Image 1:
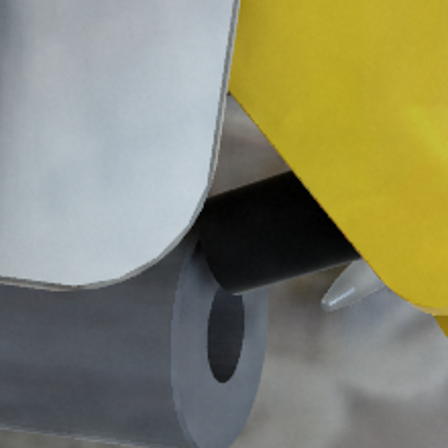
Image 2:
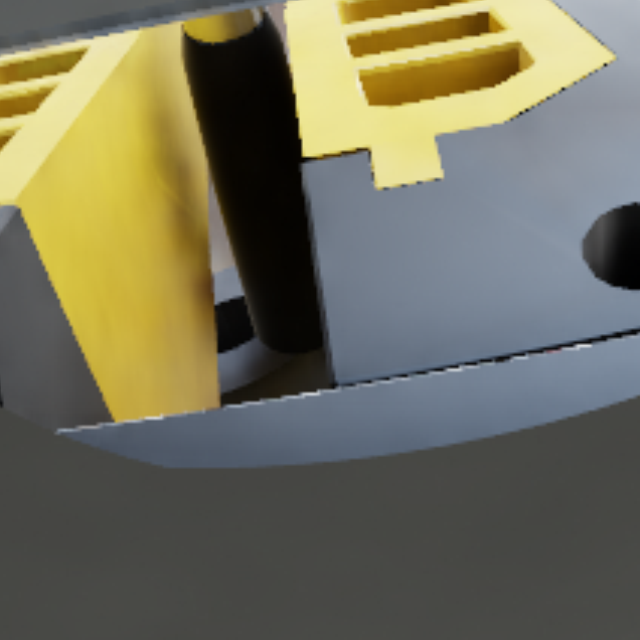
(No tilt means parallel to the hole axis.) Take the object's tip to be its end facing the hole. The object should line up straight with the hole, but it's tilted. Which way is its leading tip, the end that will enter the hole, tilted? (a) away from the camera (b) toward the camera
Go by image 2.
a

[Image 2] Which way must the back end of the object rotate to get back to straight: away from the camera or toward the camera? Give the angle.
Away from the camera, 18°

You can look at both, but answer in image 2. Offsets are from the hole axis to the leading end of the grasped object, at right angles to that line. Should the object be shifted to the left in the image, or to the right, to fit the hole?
It should be shifted to the left.

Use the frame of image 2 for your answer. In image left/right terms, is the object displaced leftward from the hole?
No

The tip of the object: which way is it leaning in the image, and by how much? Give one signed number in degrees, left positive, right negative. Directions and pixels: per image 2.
6°

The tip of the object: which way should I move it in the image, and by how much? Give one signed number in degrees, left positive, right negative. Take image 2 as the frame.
-6°

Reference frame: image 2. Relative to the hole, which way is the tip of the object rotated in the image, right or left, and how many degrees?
Left, 6 degrees

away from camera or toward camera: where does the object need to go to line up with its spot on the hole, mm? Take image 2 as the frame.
away from camera, 9.3 mm

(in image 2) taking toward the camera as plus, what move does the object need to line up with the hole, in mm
-9.3 mm

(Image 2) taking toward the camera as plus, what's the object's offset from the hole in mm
+9.3 mm
